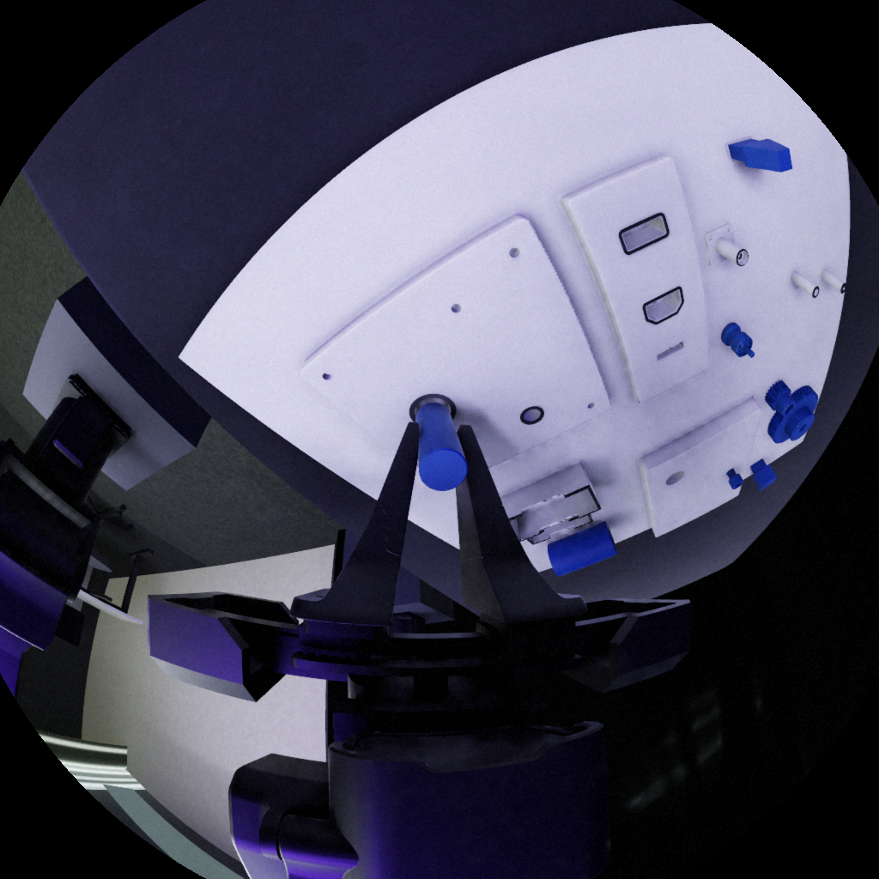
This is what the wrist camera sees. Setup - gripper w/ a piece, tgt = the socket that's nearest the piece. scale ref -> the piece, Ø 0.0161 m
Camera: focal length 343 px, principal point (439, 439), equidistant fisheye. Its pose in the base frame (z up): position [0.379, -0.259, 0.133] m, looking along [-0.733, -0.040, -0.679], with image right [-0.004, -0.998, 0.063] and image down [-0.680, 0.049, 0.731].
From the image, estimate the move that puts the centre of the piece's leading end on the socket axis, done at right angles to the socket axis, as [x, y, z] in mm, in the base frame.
[0.1, 0.0, 0.0]

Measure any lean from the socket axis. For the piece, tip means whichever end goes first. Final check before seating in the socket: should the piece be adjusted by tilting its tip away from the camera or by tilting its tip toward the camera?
It should be adjusted by tilting its tip 23° toward the camera.

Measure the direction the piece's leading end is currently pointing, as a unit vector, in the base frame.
[-0.39, 0.03, -0.92]

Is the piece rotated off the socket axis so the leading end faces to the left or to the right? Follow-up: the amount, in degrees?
left, 3 degrees

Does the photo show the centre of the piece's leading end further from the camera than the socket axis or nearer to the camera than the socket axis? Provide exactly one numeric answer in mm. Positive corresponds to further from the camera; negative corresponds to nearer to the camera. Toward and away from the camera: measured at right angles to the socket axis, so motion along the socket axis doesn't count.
+0.1
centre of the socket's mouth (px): (432, 411)
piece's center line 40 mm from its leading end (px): (441, 458)
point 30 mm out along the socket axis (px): (436, 461)
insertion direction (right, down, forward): [-0.06, -0.73, 0.68]
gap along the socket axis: 4.5 mm
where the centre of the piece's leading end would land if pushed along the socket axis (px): (432, 412)
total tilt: 23 degrees
